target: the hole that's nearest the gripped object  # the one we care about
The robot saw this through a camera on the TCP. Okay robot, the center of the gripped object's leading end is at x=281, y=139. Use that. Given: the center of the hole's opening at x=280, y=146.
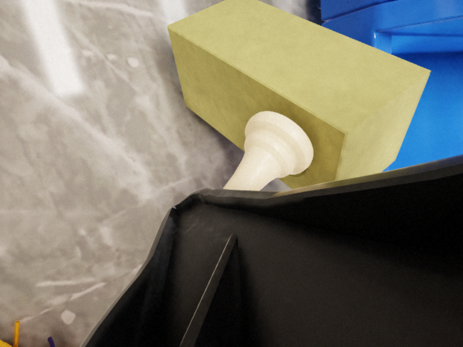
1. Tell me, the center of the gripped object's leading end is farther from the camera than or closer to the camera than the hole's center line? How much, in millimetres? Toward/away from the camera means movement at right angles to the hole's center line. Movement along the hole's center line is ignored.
closer, 13.2 mm

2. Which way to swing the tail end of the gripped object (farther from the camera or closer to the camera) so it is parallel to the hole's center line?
farther

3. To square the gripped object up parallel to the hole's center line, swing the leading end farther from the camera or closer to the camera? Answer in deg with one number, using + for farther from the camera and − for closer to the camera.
-2.7

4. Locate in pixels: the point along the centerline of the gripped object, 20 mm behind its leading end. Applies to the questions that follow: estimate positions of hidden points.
x=246, y=181

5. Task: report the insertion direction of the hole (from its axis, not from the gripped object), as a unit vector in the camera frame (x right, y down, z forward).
[0.77, -0.52, 0.37]

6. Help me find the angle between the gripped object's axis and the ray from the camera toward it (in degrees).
56.9°

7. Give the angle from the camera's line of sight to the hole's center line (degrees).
59.3°

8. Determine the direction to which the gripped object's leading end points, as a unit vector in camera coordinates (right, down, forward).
[0.60, -0.69, 0.40]

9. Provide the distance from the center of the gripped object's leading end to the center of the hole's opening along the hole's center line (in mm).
6.1 mm

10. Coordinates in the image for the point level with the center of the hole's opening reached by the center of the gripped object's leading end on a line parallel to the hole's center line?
x=294, y=130

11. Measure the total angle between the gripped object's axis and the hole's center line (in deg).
14.0°
